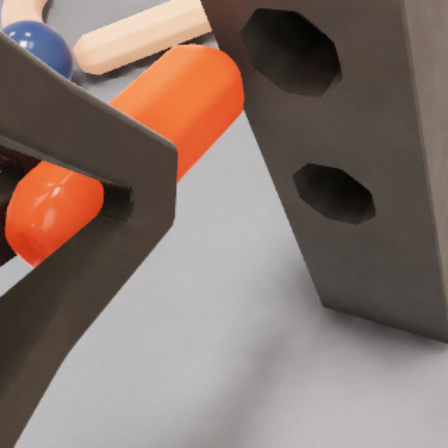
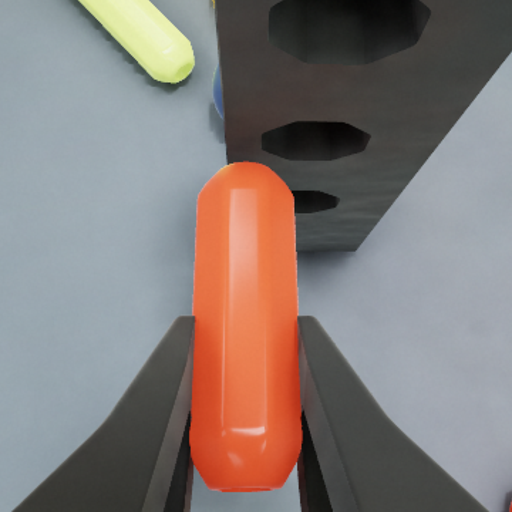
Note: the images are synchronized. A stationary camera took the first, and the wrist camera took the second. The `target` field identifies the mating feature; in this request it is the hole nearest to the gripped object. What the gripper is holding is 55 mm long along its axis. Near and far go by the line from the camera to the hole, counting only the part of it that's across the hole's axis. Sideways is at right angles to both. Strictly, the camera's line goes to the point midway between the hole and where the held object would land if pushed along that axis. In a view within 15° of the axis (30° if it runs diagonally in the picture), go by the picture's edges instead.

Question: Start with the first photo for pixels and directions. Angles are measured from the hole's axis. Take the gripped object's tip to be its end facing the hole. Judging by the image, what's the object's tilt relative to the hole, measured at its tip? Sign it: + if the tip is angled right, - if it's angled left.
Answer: 6.8°
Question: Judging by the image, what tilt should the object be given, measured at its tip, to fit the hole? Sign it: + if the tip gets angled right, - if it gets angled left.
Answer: -6.8°
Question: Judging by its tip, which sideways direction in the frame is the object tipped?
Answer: Right
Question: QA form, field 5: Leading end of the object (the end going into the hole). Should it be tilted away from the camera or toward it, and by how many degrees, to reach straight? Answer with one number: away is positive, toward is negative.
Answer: -8.8°
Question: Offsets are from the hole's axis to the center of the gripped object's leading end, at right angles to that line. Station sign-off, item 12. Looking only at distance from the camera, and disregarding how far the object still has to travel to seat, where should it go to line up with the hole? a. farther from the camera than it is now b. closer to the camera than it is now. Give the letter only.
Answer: b
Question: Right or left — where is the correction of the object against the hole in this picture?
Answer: Right
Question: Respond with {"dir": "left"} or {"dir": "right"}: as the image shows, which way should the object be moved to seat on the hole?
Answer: {"dir": "right"}
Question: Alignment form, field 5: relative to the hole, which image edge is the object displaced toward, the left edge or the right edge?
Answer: Left edge
